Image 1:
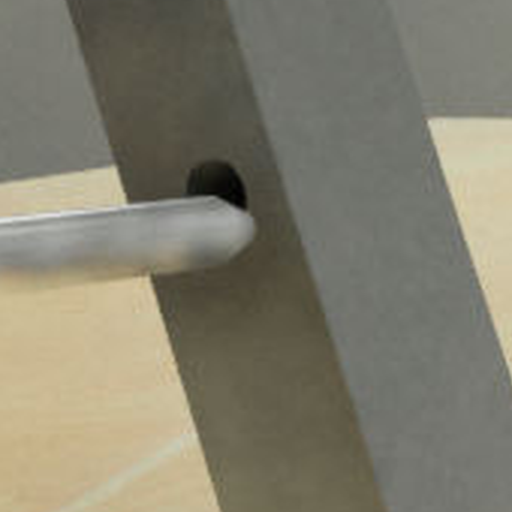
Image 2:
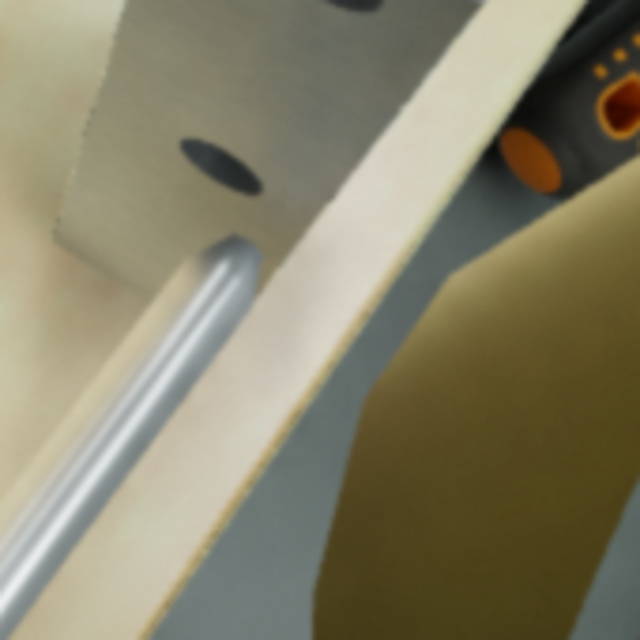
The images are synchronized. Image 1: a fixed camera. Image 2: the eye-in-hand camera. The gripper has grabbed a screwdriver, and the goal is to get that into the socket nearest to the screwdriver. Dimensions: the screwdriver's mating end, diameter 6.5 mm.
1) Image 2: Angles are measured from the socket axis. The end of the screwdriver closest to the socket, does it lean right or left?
It leans right.
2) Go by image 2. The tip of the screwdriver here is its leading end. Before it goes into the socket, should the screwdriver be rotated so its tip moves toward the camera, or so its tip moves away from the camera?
It should be rotated so its tip moves toward the camera.
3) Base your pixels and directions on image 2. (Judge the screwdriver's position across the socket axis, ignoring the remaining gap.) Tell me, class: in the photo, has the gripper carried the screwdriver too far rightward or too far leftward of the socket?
It has carried it too far rightward.
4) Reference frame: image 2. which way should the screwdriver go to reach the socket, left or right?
left
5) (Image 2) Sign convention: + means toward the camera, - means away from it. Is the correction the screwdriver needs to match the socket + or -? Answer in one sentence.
The correction is +.
